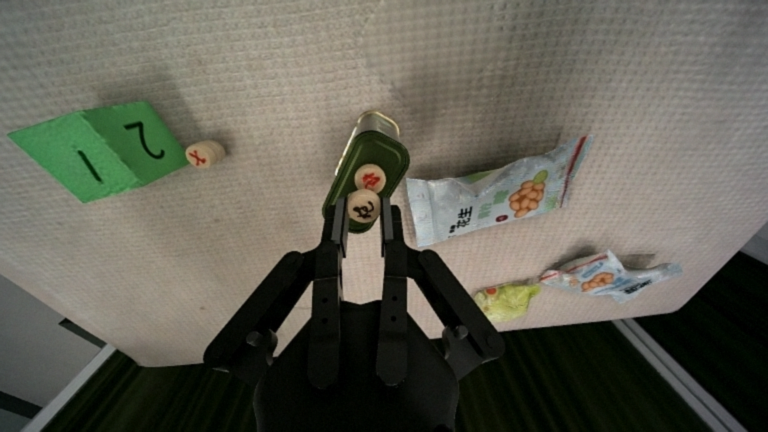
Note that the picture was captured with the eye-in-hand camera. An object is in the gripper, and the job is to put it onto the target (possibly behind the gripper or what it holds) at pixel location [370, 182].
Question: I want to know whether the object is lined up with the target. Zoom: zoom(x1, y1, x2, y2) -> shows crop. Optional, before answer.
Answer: zoom(310, 130, 410, 230)
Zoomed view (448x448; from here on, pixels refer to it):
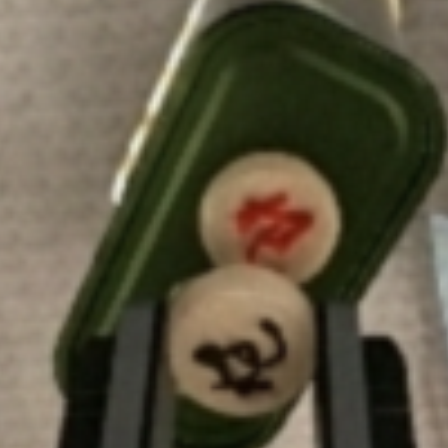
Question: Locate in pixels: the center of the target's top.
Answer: (269, 234)
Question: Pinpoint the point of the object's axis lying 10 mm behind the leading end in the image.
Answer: (242, 357)
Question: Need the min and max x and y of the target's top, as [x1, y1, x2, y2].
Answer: [202, 172, 334, 293]
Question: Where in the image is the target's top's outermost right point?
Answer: (335, 238)
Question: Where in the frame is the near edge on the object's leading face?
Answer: (246, 261)
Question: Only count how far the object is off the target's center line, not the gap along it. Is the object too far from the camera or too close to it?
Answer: Too far from the camera, by 8 mm.
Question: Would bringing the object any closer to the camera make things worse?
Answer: No
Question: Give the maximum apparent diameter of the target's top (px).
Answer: 133 px
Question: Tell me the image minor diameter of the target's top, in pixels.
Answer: 121 px
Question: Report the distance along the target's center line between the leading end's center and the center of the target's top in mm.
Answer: 18 mm
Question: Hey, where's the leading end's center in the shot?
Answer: (243, 325)
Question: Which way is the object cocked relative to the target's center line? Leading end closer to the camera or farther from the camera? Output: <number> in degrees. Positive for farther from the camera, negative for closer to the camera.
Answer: -0.1
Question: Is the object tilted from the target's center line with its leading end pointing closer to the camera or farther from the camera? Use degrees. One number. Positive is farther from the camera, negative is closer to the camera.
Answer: -0.1
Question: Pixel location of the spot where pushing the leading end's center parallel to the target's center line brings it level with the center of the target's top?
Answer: (247, 276)
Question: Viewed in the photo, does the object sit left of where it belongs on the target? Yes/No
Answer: Yes
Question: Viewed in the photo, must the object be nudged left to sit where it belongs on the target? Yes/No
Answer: No
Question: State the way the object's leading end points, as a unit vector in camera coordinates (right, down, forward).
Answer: [-0.04, -0.55, 0.83]
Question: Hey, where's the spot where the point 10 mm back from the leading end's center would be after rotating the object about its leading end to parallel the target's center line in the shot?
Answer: (241, 357)
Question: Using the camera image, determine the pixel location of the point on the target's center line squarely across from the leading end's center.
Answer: (267, 281)
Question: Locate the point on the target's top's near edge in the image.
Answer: (272, 170)
